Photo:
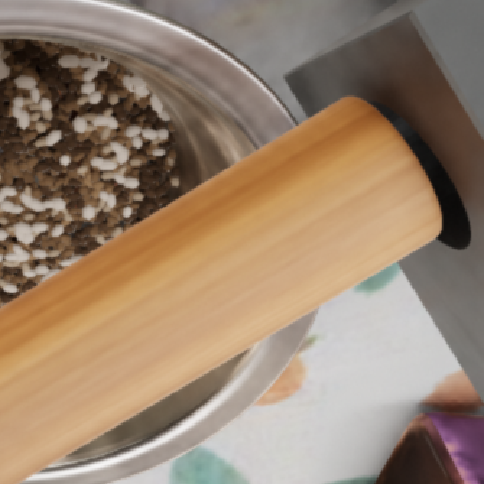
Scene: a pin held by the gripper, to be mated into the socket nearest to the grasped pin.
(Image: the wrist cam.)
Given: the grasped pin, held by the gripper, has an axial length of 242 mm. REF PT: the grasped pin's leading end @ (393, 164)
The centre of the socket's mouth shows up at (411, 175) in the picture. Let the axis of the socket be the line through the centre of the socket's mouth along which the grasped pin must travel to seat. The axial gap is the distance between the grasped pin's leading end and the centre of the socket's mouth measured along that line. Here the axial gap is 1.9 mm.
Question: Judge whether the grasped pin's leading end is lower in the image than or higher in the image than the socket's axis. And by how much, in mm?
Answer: 3 mm higher
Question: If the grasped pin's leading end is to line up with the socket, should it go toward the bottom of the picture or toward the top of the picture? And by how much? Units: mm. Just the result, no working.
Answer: 3 mm down
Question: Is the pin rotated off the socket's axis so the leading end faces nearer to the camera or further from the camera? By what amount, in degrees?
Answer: 1 deg nearer
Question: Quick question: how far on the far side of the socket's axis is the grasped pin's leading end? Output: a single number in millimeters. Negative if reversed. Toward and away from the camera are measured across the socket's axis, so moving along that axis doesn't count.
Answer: -2
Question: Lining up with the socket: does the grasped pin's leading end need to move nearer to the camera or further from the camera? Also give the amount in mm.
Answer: 2 mm further
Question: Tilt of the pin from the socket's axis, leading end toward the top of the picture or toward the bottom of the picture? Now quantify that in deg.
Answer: 1 deg down
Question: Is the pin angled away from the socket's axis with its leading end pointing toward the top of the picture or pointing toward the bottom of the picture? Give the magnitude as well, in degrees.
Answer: 1 deg down
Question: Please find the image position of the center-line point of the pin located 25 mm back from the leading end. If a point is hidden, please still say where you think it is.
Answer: (256, 246)
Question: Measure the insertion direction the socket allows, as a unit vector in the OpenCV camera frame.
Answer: [0.84, -0.54, -0.07]
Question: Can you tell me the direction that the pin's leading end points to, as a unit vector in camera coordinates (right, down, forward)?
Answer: [0.85, -0.52, -0.10]
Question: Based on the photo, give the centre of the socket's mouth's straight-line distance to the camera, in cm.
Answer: 16.9 cm
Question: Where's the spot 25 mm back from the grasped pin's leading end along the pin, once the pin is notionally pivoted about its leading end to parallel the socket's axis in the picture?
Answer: (258, 248)
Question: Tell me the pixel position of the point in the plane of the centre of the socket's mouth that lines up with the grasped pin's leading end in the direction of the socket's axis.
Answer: (403, 158)
